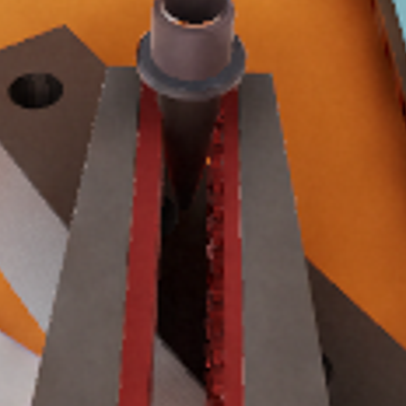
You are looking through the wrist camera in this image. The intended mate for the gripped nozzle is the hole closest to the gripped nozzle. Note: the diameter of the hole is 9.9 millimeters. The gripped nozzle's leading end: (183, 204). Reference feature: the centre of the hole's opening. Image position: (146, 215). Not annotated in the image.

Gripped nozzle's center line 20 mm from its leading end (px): (188, 121)
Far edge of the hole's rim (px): (148, 191)
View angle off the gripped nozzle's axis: 33.8 deg
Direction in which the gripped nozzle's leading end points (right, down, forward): [-0.03, 0.74, 0.67]
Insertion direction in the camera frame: [-0.04, 0.82, 0.57]
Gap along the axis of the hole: 2.5 mm
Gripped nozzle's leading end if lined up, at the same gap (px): (147, 204)
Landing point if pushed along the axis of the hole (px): (183, 214)
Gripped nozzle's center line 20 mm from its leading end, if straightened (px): (190, 108)
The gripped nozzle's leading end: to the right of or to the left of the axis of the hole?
Right
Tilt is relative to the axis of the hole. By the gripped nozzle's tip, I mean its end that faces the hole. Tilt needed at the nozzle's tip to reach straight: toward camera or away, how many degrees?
Toward, 7.1°
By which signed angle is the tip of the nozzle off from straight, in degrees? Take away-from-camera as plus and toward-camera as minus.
+7.1°
